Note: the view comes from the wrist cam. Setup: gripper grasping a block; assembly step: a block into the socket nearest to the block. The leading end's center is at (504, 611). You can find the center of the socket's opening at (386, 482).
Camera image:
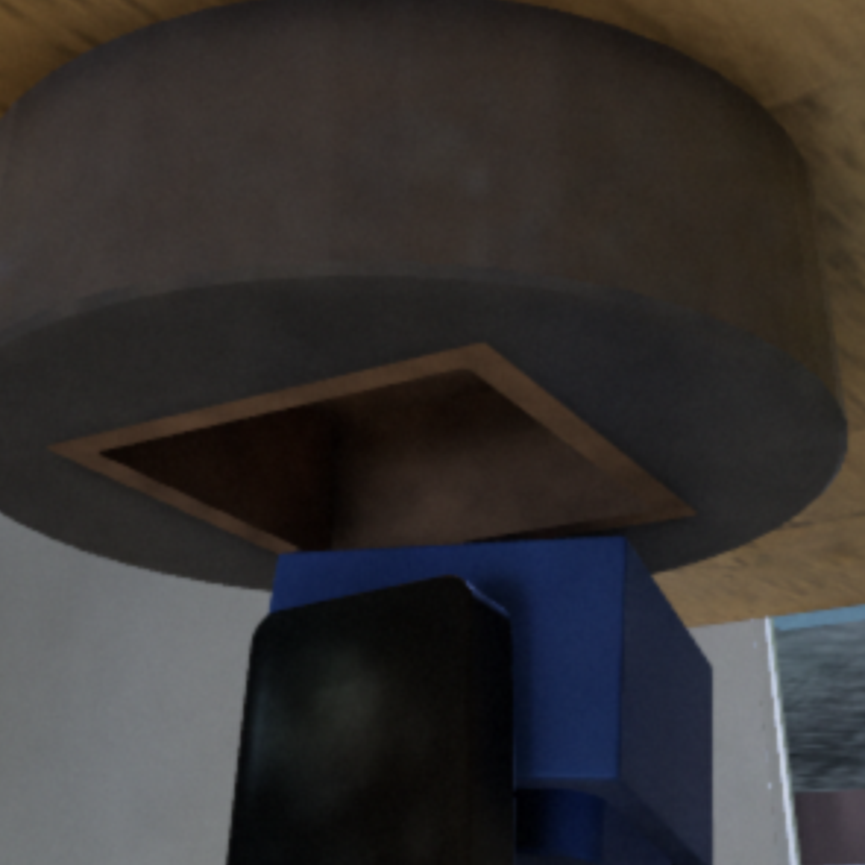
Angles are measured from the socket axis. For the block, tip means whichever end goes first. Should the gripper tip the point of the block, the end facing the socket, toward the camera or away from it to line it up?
Toward the camera
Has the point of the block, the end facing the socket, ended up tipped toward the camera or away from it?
Away from it
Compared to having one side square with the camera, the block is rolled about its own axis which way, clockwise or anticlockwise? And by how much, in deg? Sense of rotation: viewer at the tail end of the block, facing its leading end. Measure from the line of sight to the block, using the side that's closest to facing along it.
21 degrees anticlockwise
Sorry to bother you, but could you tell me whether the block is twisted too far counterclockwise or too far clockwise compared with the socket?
Clockwise
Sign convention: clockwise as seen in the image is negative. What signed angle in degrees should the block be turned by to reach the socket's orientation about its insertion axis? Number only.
8
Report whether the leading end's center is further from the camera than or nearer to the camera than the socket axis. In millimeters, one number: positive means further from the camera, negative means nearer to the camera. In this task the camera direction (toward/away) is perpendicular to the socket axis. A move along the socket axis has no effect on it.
21
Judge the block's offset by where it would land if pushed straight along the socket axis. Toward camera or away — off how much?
21 mm away from the camera.
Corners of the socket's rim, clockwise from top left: (95, 452), (466, 366), (655, 509), (330, 562)
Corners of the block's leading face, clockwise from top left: (276, 552), (625, 534), (713, 665), (412, 669)
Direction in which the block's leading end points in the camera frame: [0.12, -0.83, 0.54]
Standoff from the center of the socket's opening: 5 mm
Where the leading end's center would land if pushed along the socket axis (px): (503, 558)
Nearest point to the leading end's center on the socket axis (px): (385, 541)
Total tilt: 7 degrees
